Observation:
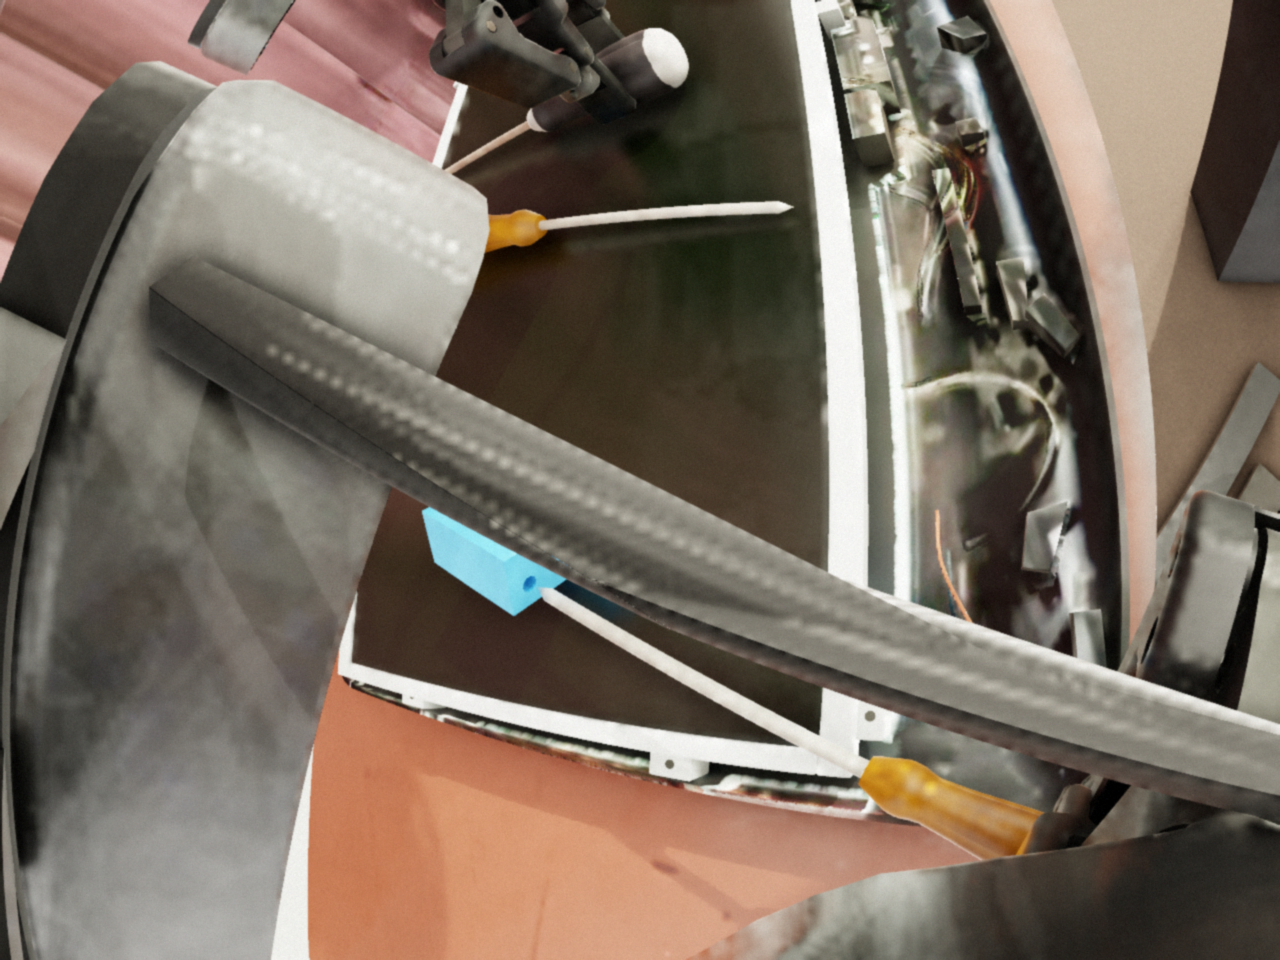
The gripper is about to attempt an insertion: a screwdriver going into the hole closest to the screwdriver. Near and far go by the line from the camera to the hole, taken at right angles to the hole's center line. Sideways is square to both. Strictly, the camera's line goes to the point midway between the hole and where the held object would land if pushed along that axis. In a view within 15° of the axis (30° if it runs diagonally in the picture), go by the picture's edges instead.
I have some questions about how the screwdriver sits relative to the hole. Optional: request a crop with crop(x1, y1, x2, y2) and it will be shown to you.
crop(500, 530, 600, 630)
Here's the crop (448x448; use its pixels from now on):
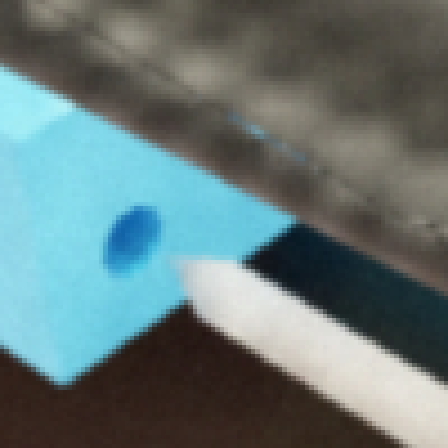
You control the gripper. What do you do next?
Shift the screwdriver 3.6 mm toward the camera. Then slide it straight in.
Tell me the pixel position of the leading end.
(162, 255)
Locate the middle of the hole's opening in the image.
(132, 242)
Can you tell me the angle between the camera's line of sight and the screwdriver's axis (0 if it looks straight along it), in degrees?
51
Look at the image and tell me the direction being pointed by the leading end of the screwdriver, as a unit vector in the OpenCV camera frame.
[-0.76, -0.30, 0.57]
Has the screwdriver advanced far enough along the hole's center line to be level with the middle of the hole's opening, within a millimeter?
Yes
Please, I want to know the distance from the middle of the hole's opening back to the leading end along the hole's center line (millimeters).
0.1
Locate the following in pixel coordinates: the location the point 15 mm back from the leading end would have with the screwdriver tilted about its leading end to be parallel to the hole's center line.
(306, 340)
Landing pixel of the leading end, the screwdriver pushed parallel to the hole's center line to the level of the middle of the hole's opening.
(160, 254)
